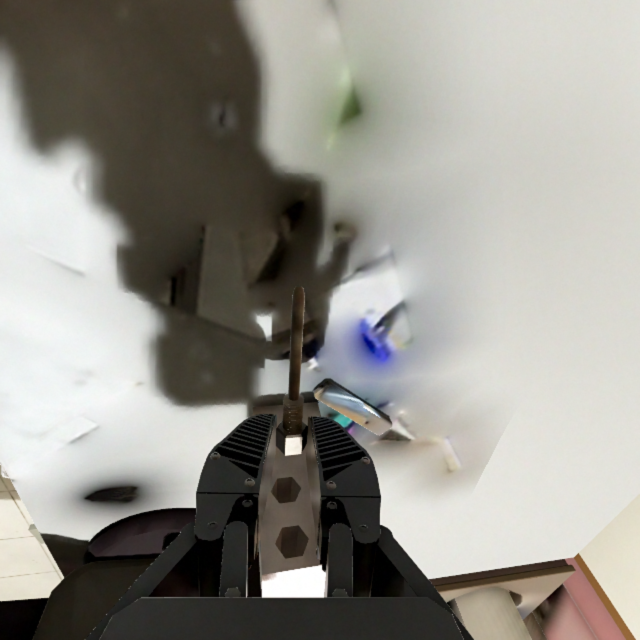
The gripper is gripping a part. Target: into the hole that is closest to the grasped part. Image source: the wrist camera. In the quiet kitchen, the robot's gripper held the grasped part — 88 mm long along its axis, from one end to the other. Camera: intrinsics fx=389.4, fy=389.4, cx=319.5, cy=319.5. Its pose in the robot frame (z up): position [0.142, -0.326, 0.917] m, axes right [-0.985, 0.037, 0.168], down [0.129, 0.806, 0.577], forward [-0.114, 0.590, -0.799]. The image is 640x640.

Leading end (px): [291, 445]
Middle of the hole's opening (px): [286, 489]
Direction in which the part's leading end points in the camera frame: [-0.07, 0.90, 0.44]
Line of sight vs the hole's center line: 31°
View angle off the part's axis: 46°
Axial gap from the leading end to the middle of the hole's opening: 34.6 mm
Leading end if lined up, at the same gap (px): [288, 451]
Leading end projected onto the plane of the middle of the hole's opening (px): [289, 484]
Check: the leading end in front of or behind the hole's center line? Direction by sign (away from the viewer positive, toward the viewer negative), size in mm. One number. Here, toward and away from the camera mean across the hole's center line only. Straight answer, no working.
3.3
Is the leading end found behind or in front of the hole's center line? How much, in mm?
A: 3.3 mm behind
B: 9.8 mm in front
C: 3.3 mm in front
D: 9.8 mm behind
A
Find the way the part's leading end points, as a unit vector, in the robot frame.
[0.13, 0.98, 0.15]
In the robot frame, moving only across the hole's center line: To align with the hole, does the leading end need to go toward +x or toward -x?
+x
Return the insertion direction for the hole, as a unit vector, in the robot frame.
[0.12, 0.99, 0.00]
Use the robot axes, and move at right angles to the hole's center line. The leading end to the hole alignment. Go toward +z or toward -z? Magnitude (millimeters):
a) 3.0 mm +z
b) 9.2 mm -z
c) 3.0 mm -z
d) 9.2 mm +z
a
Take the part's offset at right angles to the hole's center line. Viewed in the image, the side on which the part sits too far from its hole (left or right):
Right
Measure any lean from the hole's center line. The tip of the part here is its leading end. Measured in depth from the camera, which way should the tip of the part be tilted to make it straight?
Away from the camera
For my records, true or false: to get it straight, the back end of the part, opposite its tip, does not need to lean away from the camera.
True
